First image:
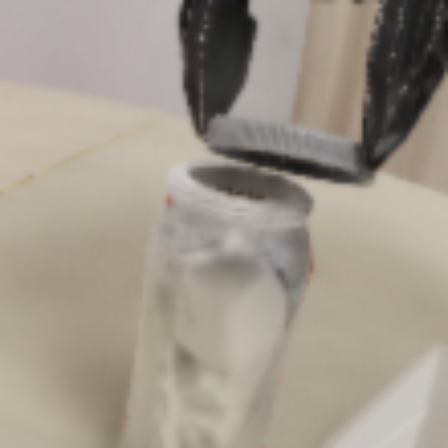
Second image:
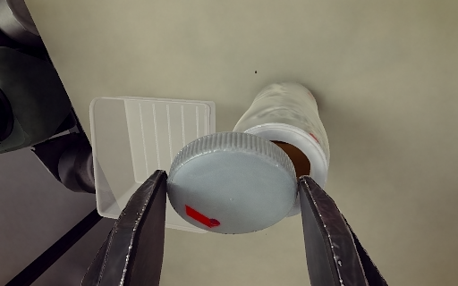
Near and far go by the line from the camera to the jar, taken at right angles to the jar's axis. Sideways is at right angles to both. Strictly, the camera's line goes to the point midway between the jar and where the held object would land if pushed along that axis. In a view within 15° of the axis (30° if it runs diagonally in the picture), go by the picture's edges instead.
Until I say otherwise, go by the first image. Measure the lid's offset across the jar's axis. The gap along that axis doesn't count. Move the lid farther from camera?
Yes
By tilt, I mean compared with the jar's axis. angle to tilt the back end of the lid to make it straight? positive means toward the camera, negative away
+20.1°
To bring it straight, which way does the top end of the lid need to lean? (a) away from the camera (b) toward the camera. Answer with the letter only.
b
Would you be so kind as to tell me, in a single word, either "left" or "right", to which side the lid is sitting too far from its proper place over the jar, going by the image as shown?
right
